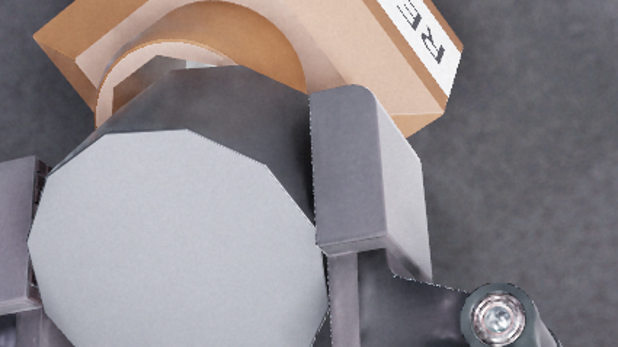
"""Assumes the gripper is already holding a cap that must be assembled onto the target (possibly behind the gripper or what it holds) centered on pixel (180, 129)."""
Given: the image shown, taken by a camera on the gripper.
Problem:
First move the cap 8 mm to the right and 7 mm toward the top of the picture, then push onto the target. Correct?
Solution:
Not yet. That move goes the wrong way. Shift the cap 8 mm to the left and 7 mm toward the top of the picture. Then push it straight on.
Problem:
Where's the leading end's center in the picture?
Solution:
(229, 192)
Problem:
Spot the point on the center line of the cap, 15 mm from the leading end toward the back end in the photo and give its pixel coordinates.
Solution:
(194, 245)
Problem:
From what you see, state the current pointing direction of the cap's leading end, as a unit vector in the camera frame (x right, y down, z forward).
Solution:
[0.20, -0.39, 0.90]
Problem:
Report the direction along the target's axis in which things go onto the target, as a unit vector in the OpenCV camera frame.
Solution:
[0.20, -0.37, 0.91]
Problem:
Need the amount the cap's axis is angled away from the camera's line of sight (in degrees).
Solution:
29
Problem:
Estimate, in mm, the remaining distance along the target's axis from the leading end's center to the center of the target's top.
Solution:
4 mm
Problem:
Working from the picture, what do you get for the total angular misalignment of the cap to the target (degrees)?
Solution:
1
